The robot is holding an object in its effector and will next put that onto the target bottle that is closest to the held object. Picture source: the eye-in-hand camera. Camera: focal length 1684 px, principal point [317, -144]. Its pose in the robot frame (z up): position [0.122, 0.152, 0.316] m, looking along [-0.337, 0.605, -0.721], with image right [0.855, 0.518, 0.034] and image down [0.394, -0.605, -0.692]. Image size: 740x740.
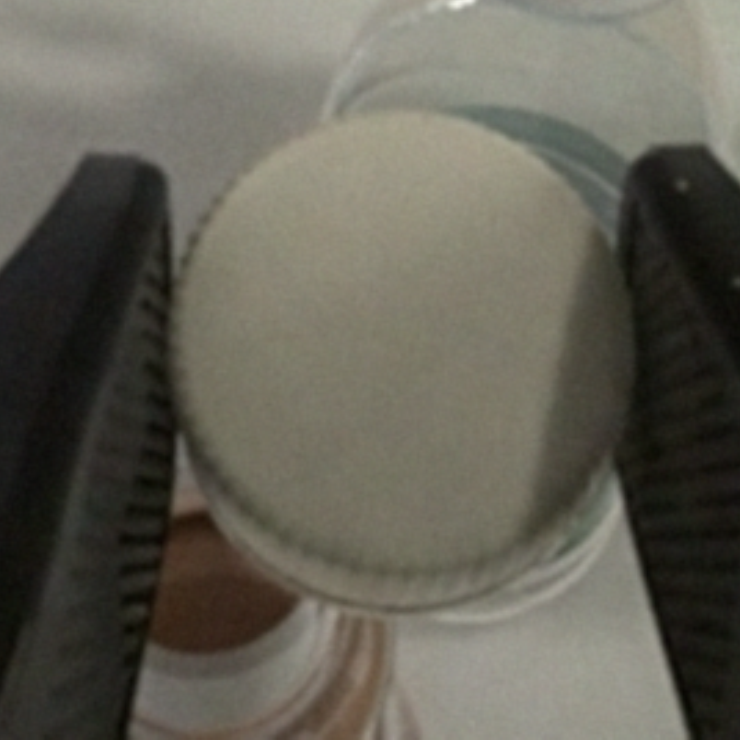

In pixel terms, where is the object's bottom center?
[393, 385]

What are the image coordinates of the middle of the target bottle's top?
[205, 531]

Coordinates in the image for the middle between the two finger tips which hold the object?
[394, 249]

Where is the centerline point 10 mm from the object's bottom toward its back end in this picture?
[398, 346]

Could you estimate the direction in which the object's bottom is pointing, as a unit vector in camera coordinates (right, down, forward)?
[0.01, 0.54, 0.84]

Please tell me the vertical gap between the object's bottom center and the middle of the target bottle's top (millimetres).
36.0

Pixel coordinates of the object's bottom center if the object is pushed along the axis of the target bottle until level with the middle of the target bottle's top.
[366, 574]

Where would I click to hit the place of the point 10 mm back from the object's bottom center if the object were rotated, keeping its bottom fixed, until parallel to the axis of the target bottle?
[403, 318]

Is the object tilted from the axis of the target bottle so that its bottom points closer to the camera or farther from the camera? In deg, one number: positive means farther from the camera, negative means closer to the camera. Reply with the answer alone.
12

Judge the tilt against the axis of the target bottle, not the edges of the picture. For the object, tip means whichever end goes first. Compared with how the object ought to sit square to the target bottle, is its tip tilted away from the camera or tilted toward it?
Away from the camera

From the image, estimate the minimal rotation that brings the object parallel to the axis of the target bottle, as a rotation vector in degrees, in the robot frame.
[-11, -4, 0]

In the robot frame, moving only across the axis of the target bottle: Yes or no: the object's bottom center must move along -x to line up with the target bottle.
yes

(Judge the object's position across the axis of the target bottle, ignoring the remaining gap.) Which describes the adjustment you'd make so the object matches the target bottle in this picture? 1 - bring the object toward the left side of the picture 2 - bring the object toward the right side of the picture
1

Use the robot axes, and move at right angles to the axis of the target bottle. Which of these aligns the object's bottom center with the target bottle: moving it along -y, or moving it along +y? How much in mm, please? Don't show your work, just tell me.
4.4 mm -y

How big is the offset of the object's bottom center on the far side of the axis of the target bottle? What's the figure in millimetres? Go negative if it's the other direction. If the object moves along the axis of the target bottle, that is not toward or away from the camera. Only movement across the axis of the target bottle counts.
-3.0

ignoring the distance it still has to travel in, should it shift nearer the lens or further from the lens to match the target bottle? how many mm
further from the lens, 3.0 mm

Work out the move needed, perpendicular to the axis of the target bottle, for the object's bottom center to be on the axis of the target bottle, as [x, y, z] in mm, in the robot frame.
[-14.3, -4.4, 0.0]

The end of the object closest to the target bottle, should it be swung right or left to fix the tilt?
It should be swung left.

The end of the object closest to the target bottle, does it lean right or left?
It leans right.
